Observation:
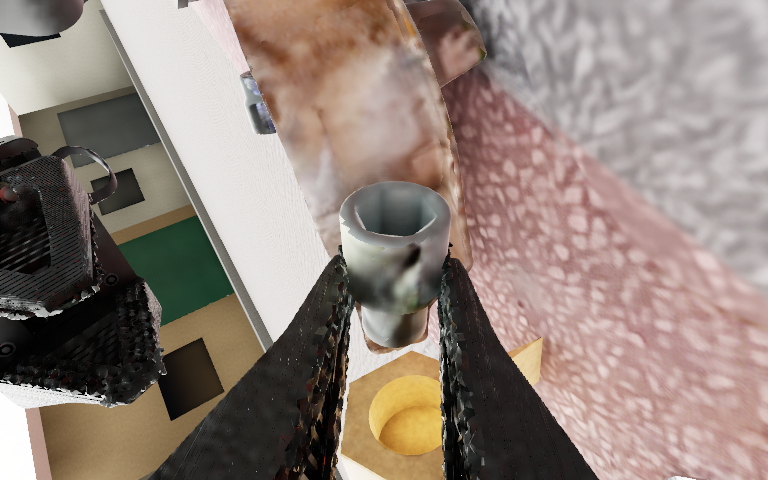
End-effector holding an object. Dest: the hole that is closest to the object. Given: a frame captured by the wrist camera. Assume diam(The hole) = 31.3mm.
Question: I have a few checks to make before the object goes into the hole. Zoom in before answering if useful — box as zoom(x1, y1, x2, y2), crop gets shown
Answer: zoom(180, 120, 540, 480)
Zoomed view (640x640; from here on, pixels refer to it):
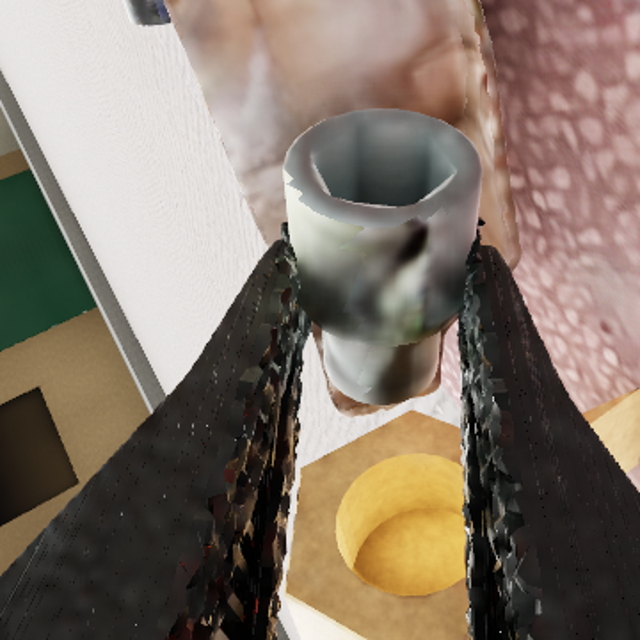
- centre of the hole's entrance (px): (412, 518)
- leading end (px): (381, 360)
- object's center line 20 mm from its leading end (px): (381, 277)
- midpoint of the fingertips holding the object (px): (385, 255)
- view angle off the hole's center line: 34°
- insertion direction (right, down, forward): [0.16, 0.82, 0.56]
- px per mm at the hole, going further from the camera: 4.5
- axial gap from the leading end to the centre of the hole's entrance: 43 mm
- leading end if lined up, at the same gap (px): (383, 370)
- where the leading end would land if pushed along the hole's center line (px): (411, 508)

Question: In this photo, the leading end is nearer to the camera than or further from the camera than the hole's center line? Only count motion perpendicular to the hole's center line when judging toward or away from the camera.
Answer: further

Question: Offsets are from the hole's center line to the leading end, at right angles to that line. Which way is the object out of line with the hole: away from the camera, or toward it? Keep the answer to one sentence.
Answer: It is out of line away from the camera.

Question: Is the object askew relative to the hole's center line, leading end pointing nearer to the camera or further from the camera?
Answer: further

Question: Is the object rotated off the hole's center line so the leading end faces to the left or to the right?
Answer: left

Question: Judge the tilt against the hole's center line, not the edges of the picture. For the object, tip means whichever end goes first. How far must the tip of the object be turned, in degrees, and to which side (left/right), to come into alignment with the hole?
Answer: 8 degrees, right
